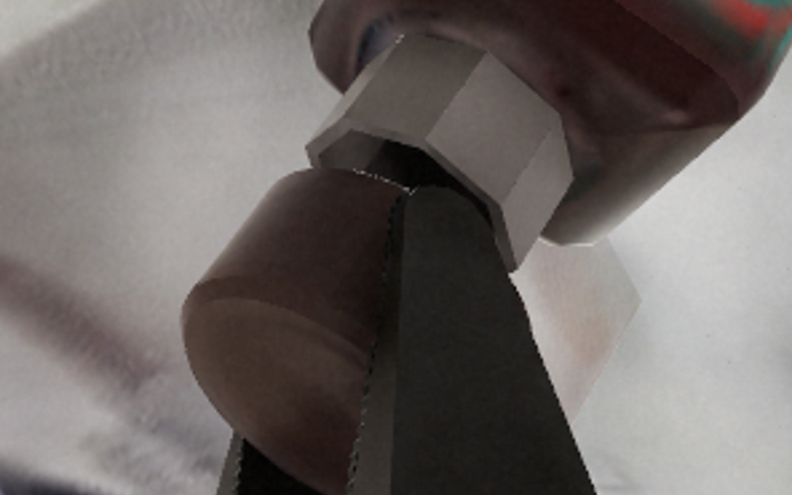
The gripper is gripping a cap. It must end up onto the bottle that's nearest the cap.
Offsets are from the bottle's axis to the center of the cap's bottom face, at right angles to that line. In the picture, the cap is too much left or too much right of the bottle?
Too much right
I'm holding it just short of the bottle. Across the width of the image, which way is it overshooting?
To the right.
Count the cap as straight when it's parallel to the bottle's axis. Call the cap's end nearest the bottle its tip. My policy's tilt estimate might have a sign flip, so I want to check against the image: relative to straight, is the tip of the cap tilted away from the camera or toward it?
The tip is tilted away from the camera.
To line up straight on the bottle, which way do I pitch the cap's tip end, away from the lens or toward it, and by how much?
Toward the lens, 6°
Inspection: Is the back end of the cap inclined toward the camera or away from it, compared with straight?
The back end is inclined 6° toward the camera.
